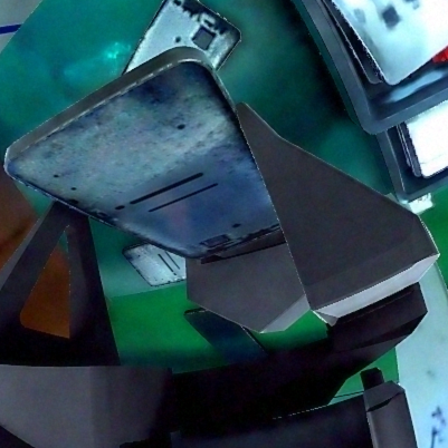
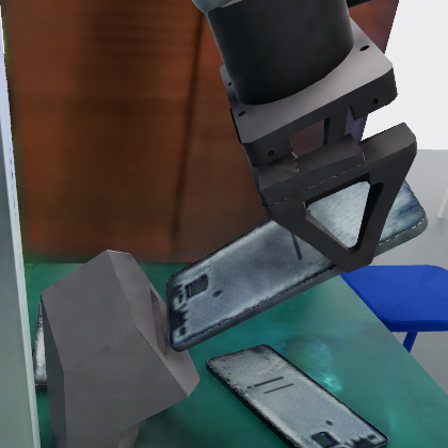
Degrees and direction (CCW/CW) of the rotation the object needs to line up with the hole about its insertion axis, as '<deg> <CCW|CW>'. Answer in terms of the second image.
8 CW
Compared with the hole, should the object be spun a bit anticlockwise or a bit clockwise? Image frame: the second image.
clockwise
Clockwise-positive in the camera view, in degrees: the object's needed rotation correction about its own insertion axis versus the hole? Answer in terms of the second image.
8°
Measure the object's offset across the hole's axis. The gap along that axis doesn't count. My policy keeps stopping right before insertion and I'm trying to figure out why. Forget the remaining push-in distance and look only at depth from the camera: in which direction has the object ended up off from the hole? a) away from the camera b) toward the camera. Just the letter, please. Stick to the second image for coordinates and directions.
a
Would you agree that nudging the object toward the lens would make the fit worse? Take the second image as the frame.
No
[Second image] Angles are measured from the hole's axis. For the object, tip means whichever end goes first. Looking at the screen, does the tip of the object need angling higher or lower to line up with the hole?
Lower
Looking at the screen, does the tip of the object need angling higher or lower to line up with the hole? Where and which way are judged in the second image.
Lower
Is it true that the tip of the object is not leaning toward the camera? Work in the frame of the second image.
Yes
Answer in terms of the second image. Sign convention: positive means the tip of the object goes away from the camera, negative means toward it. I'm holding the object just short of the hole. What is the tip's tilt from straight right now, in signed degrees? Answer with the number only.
9
